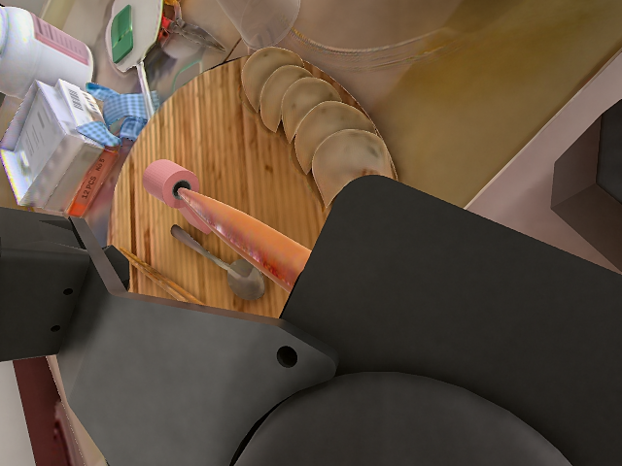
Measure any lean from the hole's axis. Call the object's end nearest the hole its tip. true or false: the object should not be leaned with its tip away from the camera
true
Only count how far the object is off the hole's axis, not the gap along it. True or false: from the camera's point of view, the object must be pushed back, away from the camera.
True
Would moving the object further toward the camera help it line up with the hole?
No
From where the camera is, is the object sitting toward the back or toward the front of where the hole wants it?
front
